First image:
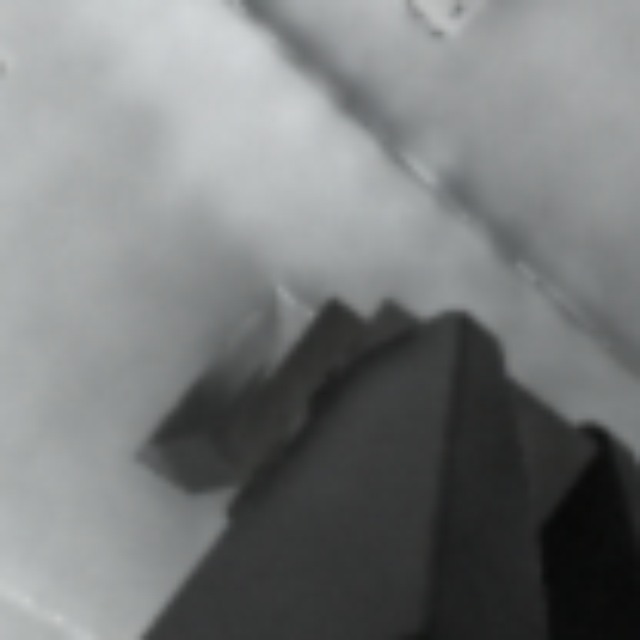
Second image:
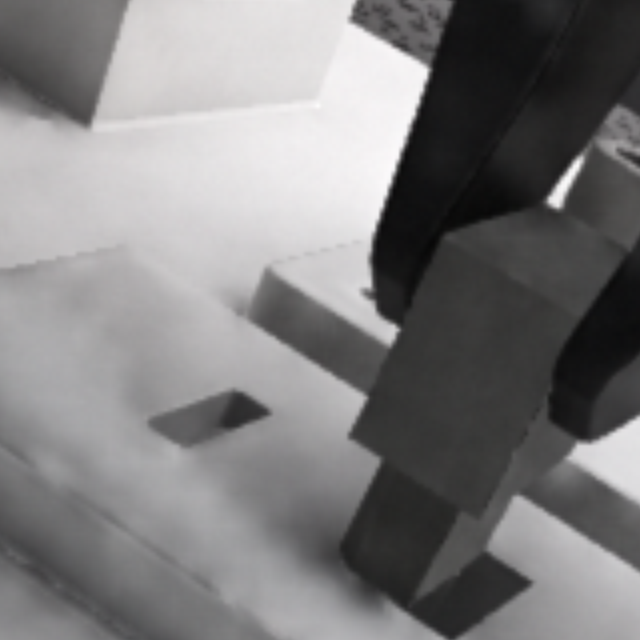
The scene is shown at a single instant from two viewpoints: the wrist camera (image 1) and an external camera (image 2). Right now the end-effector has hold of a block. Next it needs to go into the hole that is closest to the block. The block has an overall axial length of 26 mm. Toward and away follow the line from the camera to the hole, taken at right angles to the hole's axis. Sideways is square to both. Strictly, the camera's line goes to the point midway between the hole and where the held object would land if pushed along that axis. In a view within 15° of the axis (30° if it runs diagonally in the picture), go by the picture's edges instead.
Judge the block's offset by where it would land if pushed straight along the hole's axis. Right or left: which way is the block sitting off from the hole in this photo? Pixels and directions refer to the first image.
right
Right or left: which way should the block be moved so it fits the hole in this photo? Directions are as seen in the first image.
left
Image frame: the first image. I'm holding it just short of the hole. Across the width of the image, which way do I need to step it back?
To the left.
